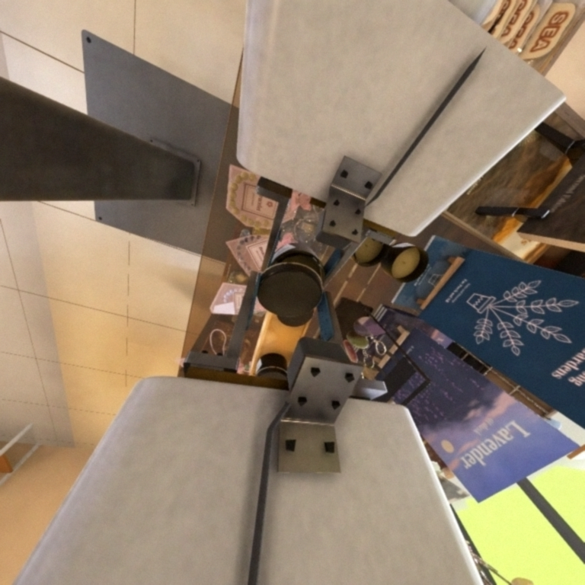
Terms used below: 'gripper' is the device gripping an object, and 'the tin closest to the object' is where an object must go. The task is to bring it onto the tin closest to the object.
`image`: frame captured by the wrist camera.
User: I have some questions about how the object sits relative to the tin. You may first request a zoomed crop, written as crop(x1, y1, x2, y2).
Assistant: crop(210, 240, 330, 360)
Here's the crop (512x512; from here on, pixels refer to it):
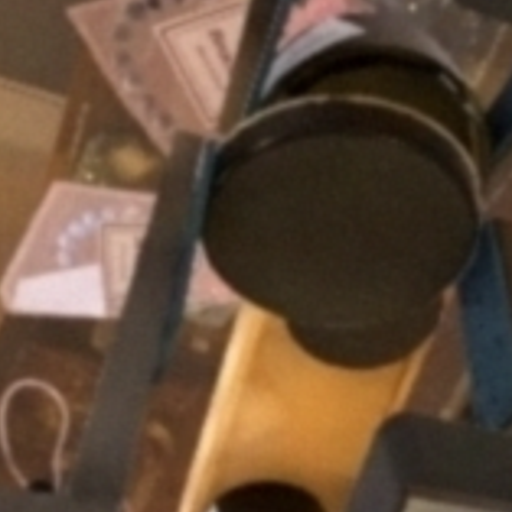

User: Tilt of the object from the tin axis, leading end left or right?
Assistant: Right

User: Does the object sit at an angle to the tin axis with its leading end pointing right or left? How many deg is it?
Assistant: Right, 6°

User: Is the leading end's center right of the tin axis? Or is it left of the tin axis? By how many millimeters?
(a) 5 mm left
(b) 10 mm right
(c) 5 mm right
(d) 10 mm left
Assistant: d

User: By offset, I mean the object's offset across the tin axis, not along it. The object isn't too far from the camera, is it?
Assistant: Yes, it is.

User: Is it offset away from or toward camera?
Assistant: Away

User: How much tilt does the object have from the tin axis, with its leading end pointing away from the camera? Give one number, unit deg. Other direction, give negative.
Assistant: -16

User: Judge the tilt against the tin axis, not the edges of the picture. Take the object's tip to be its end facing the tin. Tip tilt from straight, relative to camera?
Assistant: 16° toward the camera.

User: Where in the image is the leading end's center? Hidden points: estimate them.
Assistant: (339, 210)

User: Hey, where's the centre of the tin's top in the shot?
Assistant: (374, 171)

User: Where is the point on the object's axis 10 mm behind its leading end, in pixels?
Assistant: (339, 239)

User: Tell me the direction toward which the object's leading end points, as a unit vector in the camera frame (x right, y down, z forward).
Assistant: [-0.01, -0.69, 0.72]

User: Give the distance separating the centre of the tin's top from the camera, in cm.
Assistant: 20.2 cm

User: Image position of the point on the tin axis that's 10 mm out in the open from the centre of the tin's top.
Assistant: (378, 187)

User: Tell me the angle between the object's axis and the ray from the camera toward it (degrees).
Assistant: 43°

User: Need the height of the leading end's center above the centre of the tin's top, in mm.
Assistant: 16 mm

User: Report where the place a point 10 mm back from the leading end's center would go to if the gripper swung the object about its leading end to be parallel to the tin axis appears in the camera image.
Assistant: (342, 229)

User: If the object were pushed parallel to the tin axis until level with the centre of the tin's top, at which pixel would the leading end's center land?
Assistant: (336, 184)
